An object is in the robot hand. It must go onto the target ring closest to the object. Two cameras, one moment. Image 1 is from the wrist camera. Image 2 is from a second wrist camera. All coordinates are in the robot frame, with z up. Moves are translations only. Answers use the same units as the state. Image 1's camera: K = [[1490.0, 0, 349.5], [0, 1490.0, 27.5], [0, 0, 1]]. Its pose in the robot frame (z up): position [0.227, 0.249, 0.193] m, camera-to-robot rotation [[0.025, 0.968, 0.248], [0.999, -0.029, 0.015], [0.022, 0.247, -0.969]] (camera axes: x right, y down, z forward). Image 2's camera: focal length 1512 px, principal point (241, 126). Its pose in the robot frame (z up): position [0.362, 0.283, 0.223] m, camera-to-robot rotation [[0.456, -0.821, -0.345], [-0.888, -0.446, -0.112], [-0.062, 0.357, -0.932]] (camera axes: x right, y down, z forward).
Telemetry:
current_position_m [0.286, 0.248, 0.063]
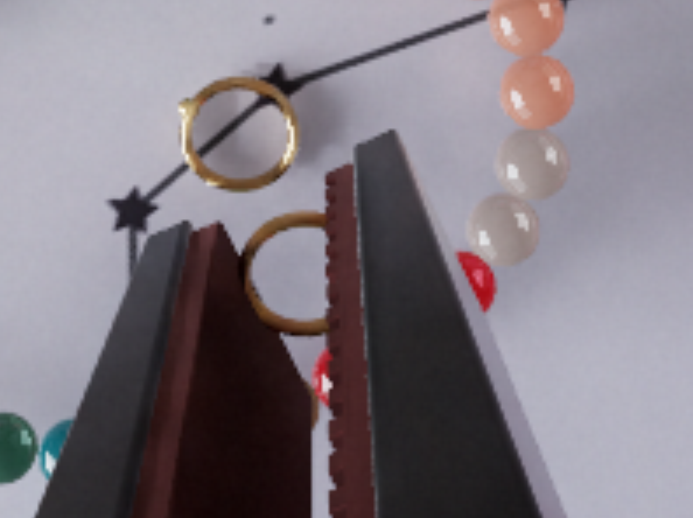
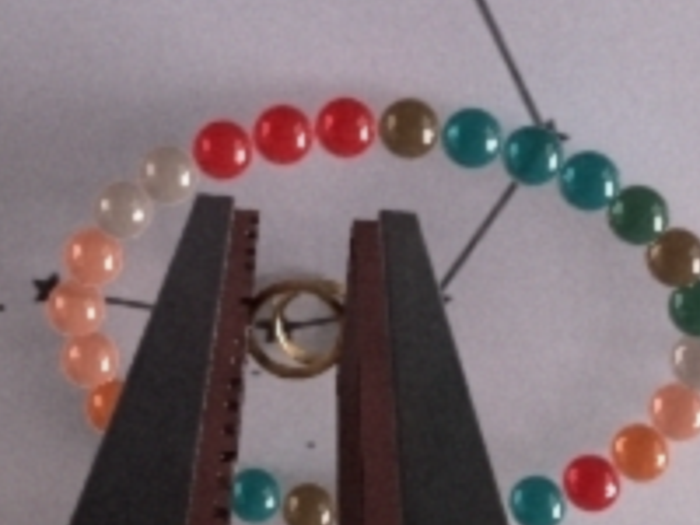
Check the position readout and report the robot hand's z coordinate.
0.063
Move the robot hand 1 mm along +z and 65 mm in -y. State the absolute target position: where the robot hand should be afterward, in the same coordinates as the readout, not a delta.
[0.286, 0.183, 0.064]
